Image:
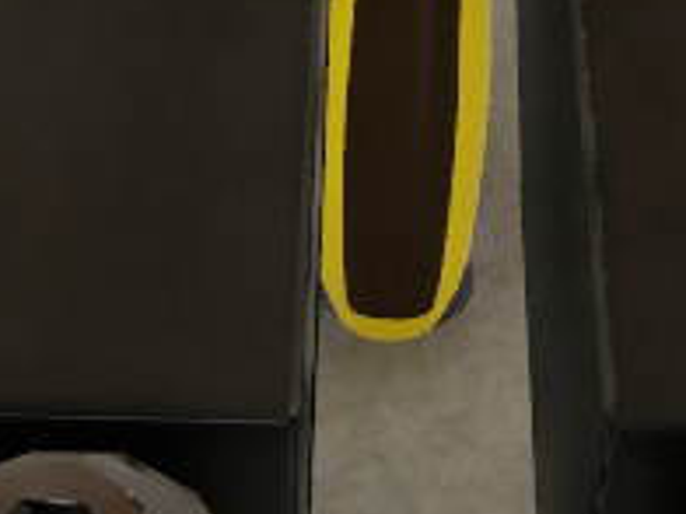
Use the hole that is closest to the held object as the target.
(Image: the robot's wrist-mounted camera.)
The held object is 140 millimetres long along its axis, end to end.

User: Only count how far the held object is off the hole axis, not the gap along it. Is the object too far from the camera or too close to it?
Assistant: Too close to the camera, by 5.1 mm.
